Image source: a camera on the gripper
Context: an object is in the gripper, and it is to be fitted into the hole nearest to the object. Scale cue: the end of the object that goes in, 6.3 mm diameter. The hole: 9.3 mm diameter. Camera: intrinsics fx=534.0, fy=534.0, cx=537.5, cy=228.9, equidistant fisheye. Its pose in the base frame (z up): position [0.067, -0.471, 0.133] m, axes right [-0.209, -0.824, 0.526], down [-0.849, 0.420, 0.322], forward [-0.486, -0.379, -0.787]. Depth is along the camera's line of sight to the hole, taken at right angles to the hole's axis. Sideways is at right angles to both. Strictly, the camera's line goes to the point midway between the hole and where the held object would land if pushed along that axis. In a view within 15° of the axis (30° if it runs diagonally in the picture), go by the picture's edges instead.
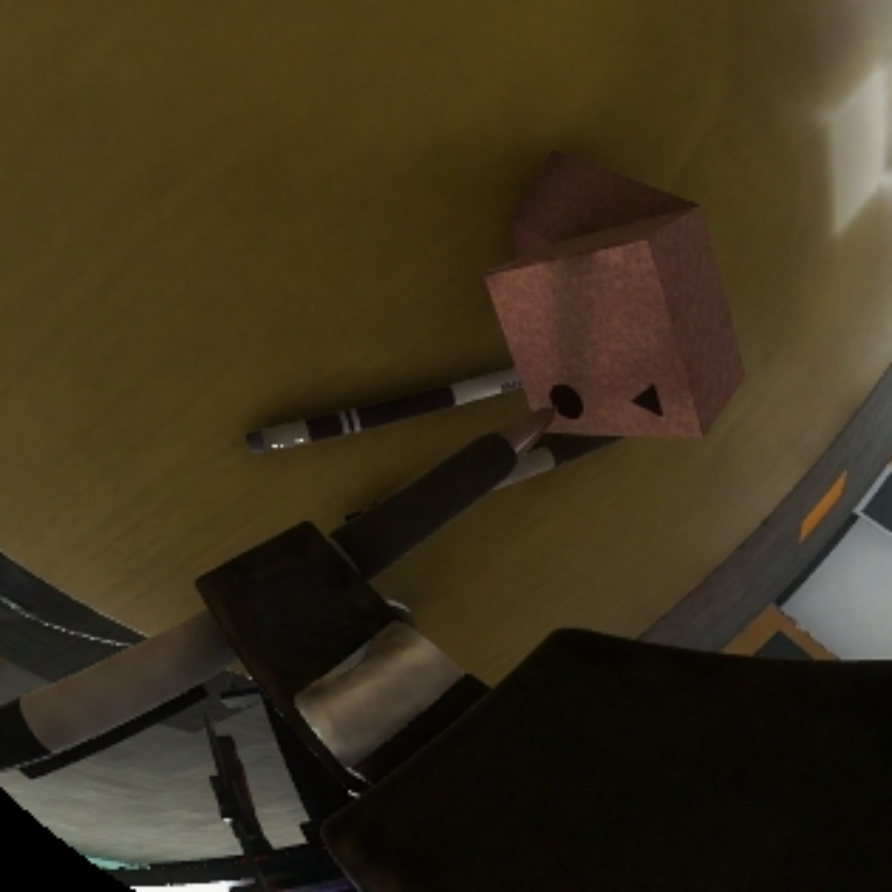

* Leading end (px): (556, 407)
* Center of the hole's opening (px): (566, 401)
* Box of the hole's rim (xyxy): [549, 383, 583, 419]
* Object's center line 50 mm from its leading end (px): (377, 540)
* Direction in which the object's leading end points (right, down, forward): [0.62, -0.25, 0.75]
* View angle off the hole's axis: 47.9 degrees
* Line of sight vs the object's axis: 50.0 degrees
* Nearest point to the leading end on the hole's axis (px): (553, 411)
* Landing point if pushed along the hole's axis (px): (569, 397)
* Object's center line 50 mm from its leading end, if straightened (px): (377, 538)
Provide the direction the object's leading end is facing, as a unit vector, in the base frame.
[-0.28, -0.90, -0.35]
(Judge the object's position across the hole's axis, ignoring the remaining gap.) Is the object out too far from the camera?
No
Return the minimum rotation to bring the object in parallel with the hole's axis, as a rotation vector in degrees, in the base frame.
[0, 0, -1]
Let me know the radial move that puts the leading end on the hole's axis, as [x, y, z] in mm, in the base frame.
[-1.6, 0.7, -0.6]
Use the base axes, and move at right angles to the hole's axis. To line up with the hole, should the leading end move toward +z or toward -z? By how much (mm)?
-z, 0.6 mm
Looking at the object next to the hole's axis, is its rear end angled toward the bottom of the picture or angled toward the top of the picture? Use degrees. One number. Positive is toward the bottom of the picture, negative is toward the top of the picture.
0.3
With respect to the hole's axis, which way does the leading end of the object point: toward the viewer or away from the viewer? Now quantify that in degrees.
Toward, 1.0 degrees
